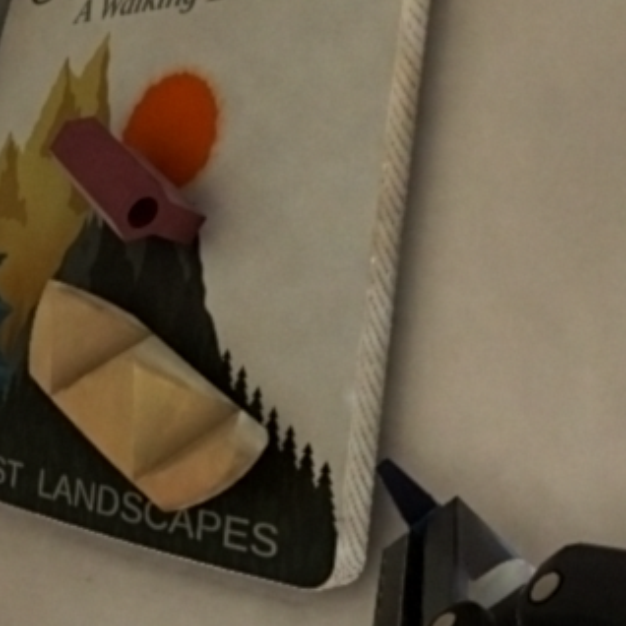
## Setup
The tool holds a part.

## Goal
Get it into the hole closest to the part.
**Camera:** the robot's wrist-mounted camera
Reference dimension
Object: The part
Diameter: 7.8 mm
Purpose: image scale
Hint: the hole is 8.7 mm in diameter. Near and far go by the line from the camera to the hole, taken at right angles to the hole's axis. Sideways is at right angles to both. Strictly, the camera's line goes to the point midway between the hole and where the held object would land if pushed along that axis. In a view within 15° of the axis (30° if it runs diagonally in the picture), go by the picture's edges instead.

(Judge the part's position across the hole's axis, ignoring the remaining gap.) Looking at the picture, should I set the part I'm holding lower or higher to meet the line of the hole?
higher

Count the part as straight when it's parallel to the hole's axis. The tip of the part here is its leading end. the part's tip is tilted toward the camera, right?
yes

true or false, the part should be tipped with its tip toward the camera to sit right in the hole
false

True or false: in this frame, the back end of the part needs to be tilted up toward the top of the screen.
True
